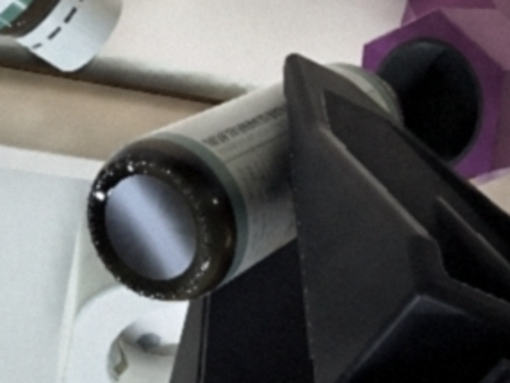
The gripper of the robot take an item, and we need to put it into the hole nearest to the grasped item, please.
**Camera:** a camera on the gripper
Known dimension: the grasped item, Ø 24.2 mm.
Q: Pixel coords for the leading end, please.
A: (365, 114)
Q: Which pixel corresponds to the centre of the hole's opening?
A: (424, 105)
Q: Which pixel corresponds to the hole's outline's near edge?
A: (477, 100)
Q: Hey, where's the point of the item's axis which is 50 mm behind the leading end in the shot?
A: (225, 188)
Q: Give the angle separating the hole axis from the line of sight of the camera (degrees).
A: 34°
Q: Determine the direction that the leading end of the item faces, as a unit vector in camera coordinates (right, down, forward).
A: [0.42, -0.24, 0.88]
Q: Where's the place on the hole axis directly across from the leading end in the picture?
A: (367, 111)
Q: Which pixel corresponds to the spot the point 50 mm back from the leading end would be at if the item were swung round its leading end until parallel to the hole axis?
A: (174, 134)
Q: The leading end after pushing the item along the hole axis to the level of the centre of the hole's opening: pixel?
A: (423, 109)
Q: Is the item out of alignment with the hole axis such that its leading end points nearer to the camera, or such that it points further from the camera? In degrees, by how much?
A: further, 10°
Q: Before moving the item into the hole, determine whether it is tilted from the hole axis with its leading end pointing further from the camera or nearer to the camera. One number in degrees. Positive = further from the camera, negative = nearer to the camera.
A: 10
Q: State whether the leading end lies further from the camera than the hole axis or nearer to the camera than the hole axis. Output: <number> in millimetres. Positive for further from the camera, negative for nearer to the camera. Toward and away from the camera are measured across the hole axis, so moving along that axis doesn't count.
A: 0.4
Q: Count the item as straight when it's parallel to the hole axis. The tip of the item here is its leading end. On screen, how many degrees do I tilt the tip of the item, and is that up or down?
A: 10°, down
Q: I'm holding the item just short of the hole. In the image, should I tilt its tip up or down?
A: Down
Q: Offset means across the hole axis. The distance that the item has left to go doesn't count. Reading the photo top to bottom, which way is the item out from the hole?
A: Toward the bottom
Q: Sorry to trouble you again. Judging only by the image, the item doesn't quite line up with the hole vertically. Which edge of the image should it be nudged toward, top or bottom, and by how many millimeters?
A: Top, 0.7 mm
